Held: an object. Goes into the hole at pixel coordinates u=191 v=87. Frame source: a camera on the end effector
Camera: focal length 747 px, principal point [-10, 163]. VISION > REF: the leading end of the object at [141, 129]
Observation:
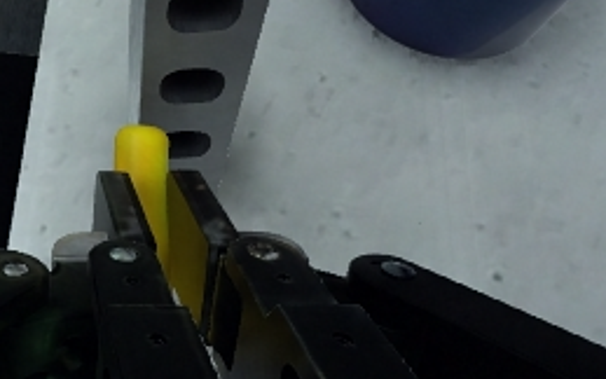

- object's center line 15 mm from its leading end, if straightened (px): [147, 185]

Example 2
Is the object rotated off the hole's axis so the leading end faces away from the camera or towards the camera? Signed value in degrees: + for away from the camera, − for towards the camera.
-12

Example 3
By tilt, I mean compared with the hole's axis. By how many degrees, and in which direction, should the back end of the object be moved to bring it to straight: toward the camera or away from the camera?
12°, toward the camera
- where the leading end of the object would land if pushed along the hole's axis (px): [139, 108]
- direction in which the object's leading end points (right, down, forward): [0.06, -0.96, 0.27]

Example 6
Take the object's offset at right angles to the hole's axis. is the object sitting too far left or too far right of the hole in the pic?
too far left

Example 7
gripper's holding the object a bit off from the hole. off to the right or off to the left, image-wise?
to the left

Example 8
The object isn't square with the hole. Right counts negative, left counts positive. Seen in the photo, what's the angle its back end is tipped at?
6°

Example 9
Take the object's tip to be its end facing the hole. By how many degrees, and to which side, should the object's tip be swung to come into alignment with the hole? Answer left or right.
6 degrees, left
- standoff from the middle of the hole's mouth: 6.0 mm

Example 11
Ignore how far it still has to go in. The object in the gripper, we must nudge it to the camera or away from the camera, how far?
To the camera, 5.9 mm.

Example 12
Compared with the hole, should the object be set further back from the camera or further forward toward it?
Further forward
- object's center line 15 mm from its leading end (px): [141, 190]
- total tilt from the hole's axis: 13°
